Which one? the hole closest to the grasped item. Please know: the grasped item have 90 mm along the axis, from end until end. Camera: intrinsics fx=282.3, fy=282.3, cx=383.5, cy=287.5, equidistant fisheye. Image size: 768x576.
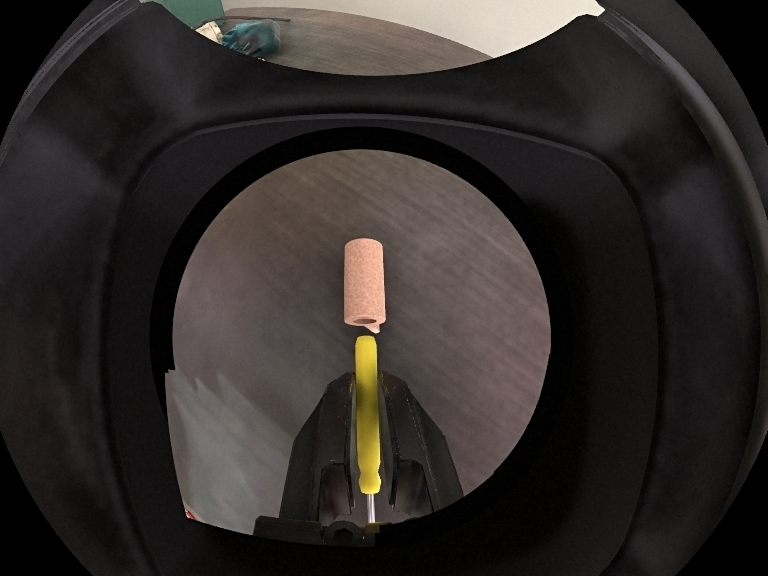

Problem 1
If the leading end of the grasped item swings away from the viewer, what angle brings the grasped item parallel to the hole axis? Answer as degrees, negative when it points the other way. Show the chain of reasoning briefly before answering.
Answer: If it were straight, the grasped item would be seen about 80° from end-on
It's seen about 76° from end-on
Its tail end leans 80 - 76 = 4° toward the viewer, so its leading end points away from the viewer
Answer: -4
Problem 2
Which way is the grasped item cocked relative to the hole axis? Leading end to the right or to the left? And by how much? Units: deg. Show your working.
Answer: Leading end at (365, 337)
50 mm back along its center line: (369, 462)
If it were straight, that would be at (370, 460)
The difference has a component of 1.4 px to the left
At about 2.61 px/mm, that's 1.4 / 2.61 = 0.5 mm
Its tail end leans asin(0.5 / 50) = 1° that way, so its leading end points to the right
Answer: 1° right
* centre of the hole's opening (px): (364, 321)
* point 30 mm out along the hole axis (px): (367, 397)
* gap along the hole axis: 6.2 mm
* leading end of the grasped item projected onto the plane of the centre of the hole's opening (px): (365, 322)
